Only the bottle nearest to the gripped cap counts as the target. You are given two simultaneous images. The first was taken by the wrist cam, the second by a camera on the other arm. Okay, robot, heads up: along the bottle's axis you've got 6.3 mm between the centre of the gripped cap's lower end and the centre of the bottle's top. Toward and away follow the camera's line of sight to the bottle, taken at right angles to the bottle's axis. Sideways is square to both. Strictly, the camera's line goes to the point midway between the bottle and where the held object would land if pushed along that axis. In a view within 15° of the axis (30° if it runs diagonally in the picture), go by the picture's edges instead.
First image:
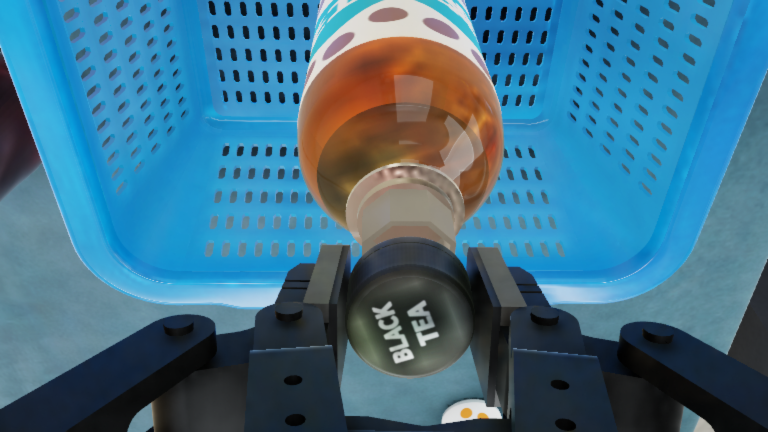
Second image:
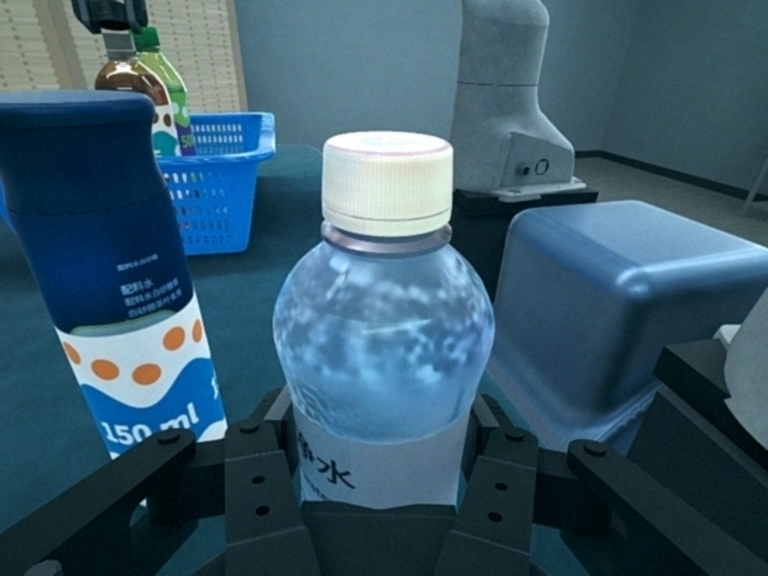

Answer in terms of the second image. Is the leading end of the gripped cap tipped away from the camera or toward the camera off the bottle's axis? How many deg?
Toward, 15.3°
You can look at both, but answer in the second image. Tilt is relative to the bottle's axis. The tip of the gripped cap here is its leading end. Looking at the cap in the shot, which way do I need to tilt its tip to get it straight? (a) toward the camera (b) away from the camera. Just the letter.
b
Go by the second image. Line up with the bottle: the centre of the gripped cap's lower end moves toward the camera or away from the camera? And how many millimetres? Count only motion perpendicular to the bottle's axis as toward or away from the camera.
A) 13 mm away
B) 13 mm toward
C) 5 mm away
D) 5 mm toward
C
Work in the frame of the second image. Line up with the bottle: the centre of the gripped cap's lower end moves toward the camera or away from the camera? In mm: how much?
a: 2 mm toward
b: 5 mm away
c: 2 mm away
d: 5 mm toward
b
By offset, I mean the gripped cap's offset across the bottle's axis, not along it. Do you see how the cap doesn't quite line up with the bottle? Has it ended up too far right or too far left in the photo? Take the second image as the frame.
It's ended up too far left.
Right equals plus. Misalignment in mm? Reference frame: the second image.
-1 mm
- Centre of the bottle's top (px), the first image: (407,257)
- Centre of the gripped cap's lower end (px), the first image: (408,291)
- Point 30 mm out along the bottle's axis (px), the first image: (414,351)
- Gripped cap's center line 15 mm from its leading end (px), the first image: (410,324)
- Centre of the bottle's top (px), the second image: (117,33)
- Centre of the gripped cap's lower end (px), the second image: (113,25)
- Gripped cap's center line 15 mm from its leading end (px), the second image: (109,6)
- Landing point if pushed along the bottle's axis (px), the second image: (115,33)
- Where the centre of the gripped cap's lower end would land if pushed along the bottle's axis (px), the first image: (407,274)
